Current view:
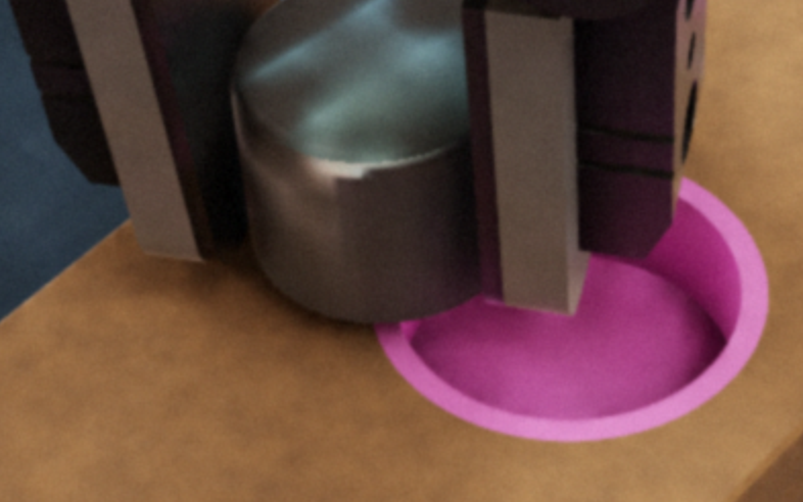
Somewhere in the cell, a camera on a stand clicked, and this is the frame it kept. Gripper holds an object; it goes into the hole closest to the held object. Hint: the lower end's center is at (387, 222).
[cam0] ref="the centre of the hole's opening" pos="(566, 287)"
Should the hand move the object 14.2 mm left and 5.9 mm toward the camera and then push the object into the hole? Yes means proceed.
No. That move goes the wrong way. Shift the object 14.2 mm right and 5.9 mm toward the camera. Then guide it straight in.
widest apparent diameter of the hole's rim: 346 px
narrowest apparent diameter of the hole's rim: 251 px
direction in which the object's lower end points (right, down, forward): [0.11, 0.69, 0.71]
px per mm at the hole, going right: 12.6
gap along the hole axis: 2.4 mm
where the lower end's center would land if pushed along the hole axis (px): (388, 242)
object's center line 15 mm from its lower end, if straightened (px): (376, 88)
